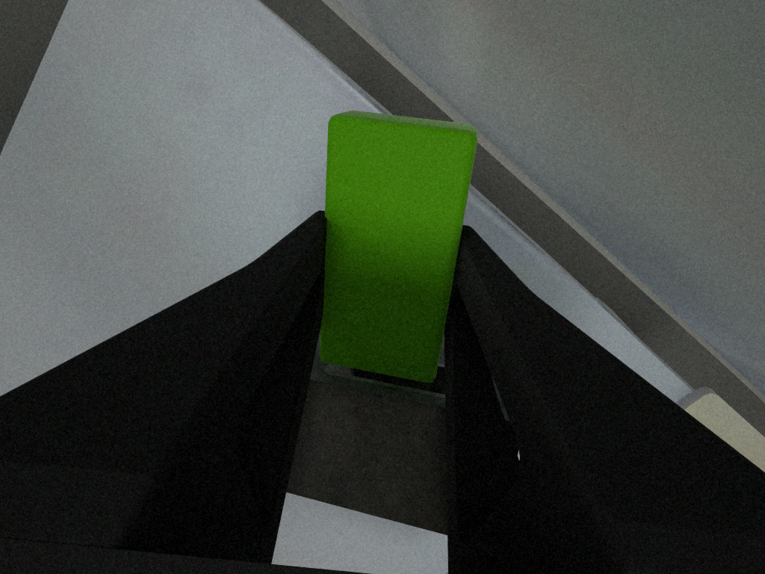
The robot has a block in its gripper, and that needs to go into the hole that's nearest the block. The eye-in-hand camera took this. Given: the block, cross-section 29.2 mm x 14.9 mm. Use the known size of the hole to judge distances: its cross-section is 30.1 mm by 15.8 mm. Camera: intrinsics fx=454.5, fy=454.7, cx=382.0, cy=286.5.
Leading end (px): [380, 358]
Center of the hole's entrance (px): [401, 371]
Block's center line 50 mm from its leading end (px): [402, 160]
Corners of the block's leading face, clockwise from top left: [334, 334], [438, 353], [433, 386], [317, 364]
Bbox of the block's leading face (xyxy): [317, 334, 438, 386]
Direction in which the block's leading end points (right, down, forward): [-0.09, 0.90, 0.43]
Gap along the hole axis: 2.8 mm
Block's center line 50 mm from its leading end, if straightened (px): [402, 157]
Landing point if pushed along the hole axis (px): [379, 368]
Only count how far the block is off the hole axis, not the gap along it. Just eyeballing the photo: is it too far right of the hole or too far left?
It's too far left.
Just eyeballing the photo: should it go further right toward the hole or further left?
It should go further right.
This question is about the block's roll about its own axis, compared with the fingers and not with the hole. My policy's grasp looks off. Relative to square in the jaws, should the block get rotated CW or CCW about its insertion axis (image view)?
CCW
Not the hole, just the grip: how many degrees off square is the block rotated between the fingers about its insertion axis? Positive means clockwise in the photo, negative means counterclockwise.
9°
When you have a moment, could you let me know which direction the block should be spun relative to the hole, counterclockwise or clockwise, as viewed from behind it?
Clockwise
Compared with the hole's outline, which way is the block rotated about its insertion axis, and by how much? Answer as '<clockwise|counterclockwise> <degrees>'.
counterclockwise 4
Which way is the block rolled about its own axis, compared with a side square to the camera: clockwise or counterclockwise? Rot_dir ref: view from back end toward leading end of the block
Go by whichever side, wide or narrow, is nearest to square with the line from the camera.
Clockwise
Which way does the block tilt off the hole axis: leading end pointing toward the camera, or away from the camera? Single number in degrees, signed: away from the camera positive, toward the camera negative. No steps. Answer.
11
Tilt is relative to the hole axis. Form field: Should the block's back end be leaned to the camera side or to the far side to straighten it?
The back end should be leaned 11° to the far side.
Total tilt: 11°
